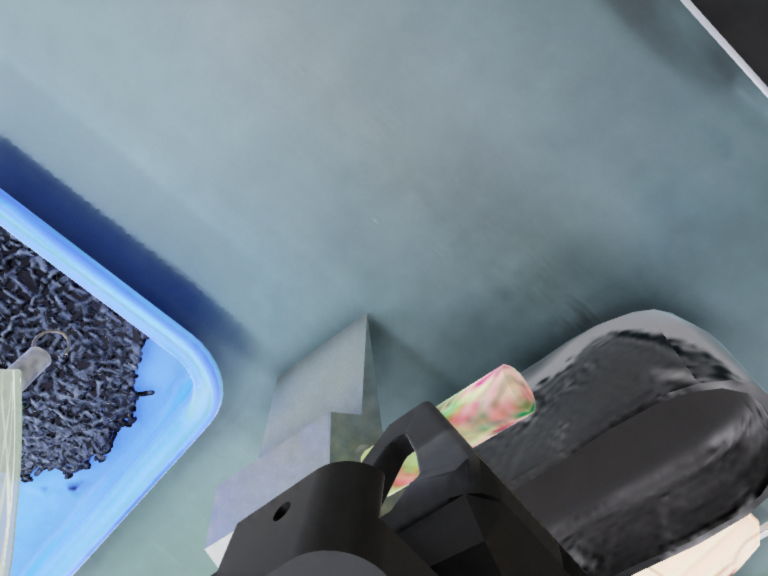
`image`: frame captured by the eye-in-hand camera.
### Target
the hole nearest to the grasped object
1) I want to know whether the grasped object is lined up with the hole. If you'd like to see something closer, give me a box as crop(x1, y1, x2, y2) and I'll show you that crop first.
crop(320, 346, 550, 576)
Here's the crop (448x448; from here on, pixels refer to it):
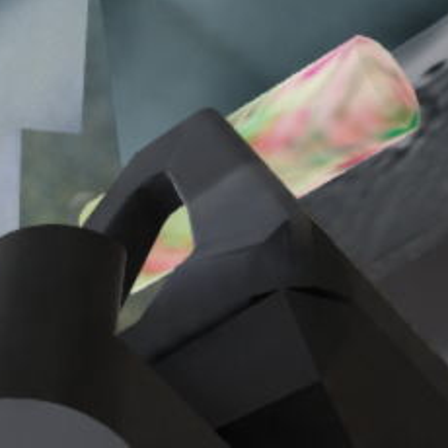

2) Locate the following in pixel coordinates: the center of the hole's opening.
(105, 242)

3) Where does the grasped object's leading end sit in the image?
(106, 250)

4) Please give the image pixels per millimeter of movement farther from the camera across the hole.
3.5

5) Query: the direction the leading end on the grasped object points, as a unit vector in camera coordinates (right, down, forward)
[-0.75, 0.56, 0.36]

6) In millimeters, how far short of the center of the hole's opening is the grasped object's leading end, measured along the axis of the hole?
1 mm

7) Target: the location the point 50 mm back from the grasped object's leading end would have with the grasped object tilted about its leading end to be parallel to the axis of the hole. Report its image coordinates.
(395, 78)

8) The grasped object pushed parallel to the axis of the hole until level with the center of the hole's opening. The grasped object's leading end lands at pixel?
(100, 254)

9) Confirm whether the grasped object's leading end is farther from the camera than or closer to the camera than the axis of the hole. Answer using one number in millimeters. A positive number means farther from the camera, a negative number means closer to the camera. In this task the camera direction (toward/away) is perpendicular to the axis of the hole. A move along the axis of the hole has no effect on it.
-3

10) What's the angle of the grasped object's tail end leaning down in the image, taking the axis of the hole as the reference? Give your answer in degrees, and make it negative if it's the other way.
0
